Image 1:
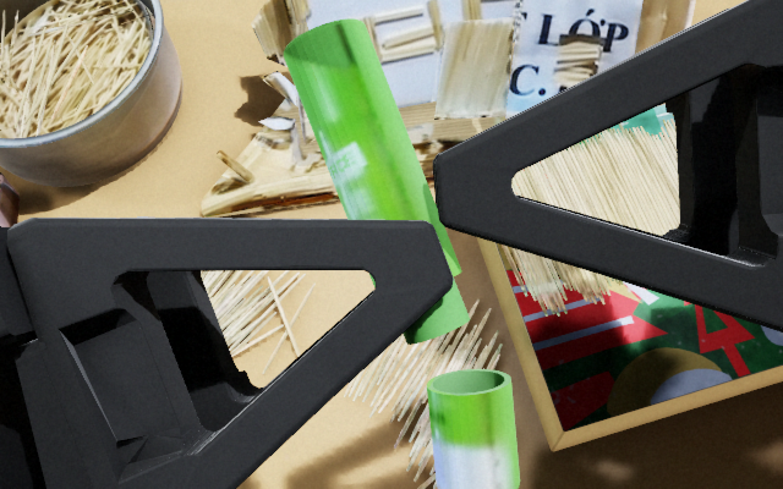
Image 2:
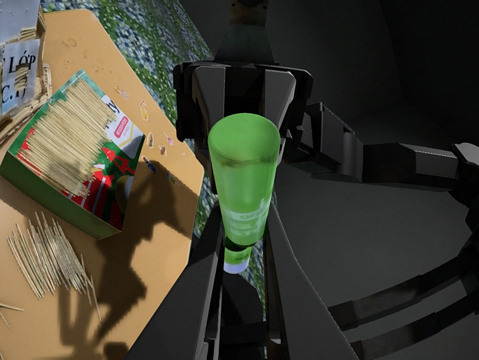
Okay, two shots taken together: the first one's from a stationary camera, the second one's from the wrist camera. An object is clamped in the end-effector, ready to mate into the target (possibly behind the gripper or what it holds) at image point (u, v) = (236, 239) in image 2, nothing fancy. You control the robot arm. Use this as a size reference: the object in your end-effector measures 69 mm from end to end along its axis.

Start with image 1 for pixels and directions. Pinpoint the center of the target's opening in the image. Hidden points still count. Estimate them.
(468, 381)

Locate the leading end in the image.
(438, 331)

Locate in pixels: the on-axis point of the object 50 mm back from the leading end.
(353, 116)

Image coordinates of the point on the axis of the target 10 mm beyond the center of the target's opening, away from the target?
(464, 338)

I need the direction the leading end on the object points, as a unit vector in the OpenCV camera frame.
[0.37, 0.93, 0.01]

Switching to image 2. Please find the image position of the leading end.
(244, 234)

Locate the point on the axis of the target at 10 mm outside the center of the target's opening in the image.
(237, 229)

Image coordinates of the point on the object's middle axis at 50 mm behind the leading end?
(244, 176)

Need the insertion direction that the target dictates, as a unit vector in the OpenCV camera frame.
[-0.07, 0.77, 0.63]

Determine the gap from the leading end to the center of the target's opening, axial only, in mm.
13 mm

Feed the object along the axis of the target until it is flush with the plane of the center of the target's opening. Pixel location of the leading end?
(242, 248)

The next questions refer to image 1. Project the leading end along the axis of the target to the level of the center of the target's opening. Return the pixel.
(444, 389)

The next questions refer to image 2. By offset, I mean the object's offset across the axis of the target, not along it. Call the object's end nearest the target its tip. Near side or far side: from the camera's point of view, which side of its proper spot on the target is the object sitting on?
Near side

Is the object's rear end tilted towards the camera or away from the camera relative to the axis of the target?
Towards

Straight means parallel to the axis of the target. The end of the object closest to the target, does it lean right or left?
It leans right.

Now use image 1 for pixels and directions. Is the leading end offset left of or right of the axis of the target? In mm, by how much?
Left, 5 mm

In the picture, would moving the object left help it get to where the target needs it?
No
